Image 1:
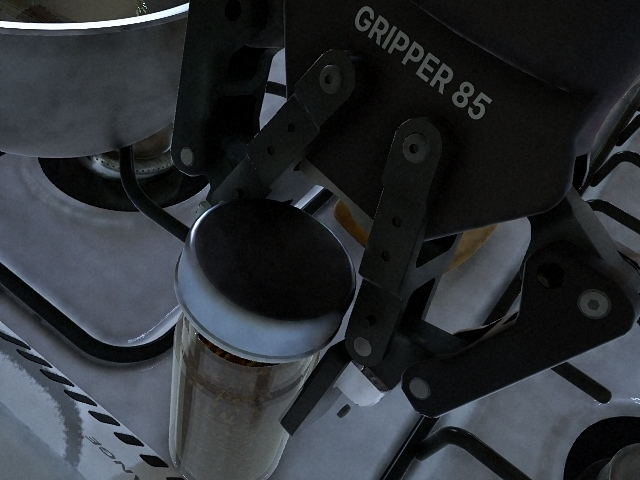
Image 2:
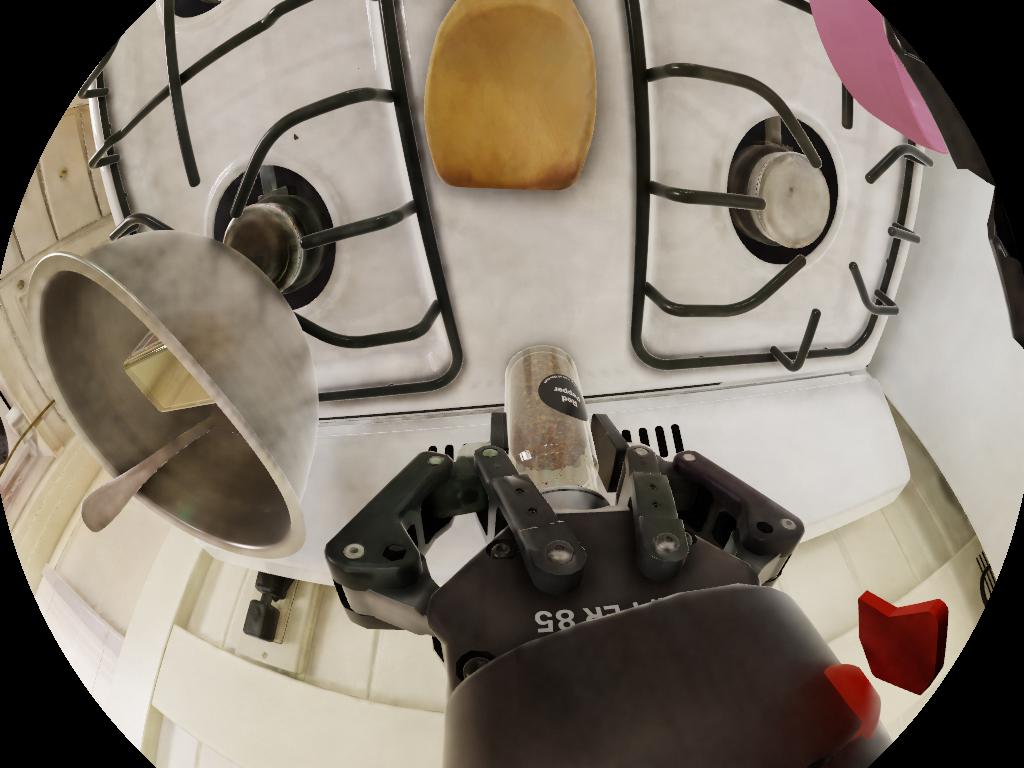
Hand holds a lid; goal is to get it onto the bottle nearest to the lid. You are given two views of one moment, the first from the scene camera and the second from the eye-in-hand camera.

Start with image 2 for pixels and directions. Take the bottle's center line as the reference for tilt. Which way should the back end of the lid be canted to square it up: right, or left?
It should be canted left.
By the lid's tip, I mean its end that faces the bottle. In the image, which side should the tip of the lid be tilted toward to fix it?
Right
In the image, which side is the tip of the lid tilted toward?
Left
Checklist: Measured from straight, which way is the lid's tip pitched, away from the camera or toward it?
The tip is pitched 9.4° away from the camera.
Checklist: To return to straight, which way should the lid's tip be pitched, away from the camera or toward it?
The tip should be pitched 9.4° toward the camera.
